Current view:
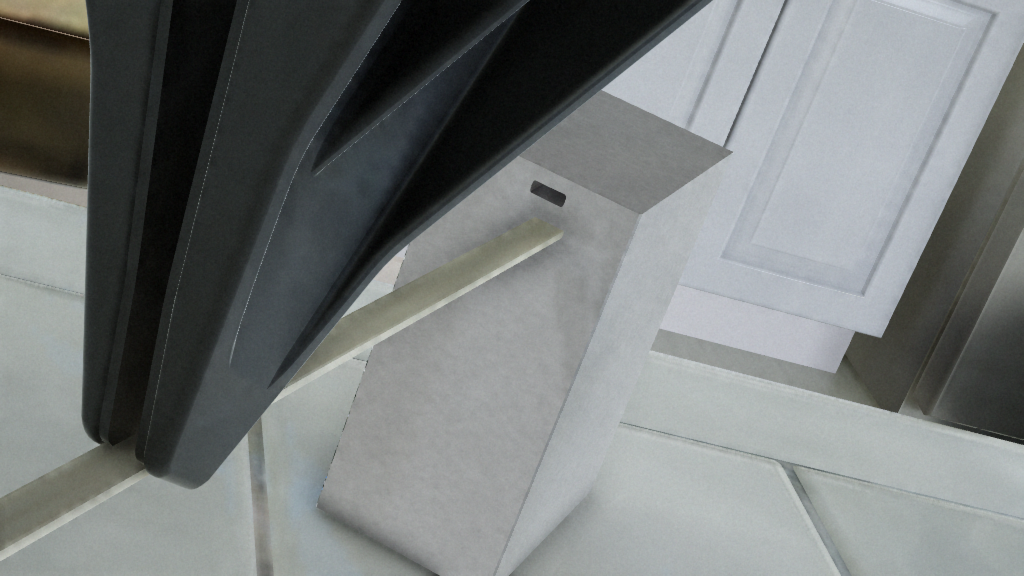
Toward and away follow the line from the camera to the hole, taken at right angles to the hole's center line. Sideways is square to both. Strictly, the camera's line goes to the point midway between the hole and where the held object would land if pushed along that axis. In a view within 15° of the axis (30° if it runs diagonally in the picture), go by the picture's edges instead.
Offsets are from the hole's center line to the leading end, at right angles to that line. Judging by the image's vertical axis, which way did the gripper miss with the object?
Down

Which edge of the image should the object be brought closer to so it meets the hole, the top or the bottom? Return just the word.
top
